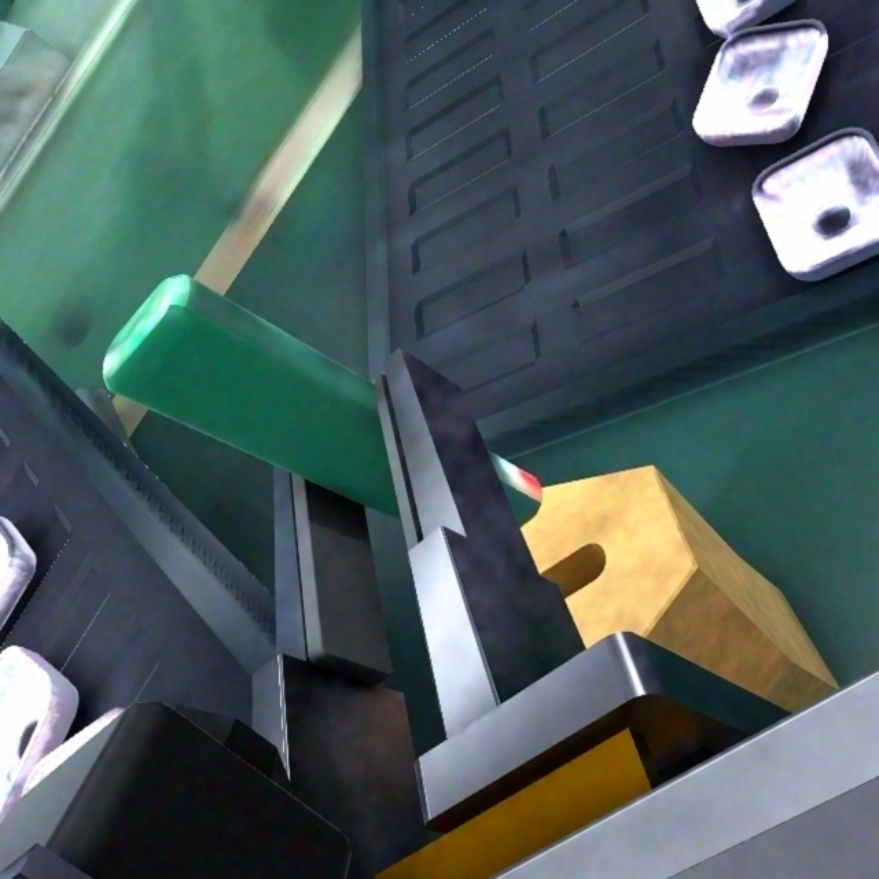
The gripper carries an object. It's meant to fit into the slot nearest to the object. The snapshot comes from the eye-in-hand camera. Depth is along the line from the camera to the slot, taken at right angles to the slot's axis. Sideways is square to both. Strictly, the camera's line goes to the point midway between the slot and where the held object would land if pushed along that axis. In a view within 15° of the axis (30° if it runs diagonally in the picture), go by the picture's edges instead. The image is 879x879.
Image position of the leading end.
[506, 517]
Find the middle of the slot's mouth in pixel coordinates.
[563, 578]
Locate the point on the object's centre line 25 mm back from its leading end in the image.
[422, 474]
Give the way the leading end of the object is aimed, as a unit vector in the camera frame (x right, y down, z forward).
[0.67, 0.38, 0.64]
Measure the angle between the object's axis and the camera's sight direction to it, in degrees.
44.0
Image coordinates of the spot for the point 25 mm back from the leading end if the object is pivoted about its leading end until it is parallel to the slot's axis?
[425, 446]
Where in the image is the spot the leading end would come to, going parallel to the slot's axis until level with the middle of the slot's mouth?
[568, 572]
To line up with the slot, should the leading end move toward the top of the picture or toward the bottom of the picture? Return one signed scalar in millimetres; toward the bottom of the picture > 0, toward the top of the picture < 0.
2
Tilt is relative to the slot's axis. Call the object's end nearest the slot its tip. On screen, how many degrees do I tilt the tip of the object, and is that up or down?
10.0°, down
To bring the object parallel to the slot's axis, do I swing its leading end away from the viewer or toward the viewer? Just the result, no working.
Toward
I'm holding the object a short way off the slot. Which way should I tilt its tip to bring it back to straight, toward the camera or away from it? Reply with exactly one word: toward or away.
toward
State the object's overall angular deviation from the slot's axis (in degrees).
15.6
